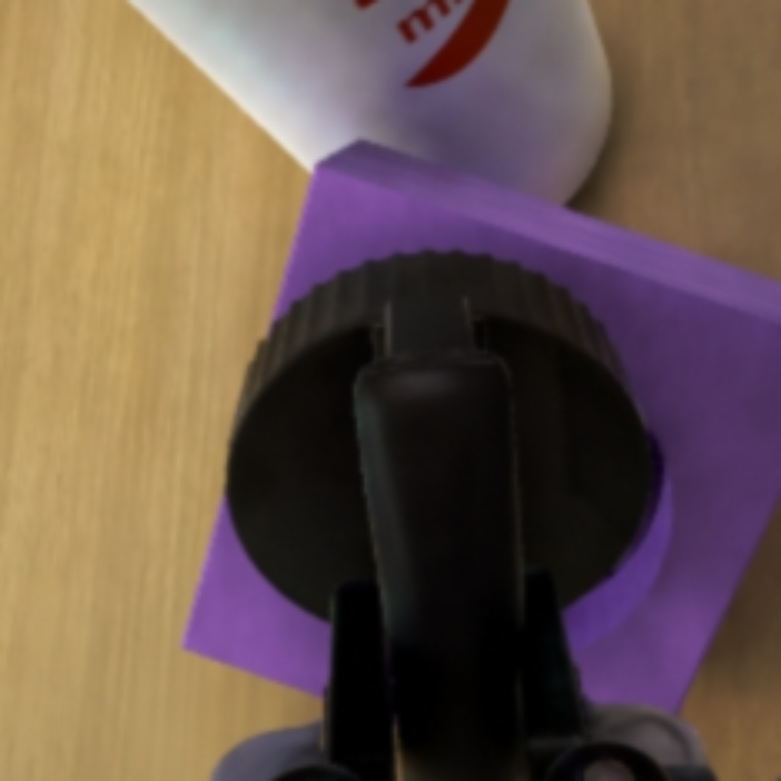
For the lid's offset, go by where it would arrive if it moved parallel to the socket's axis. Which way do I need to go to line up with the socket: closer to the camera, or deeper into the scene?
Deeper into the scene.

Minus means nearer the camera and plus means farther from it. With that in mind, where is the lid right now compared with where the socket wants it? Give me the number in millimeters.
-19.6 mm

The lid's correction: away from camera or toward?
Away from the camera.

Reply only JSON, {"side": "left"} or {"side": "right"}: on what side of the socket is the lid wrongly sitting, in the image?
{"side": "left"}

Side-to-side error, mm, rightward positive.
-12.9 mm

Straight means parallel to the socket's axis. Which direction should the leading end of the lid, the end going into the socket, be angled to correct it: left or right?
right

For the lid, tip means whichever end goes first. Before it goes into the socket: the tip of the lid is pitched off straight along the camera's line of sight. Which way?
Toward the lens

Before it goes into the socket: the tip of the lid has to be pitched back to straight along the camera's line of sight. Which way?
Away from the lens

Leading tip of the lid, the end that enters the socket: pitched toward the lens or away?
Toward the lens
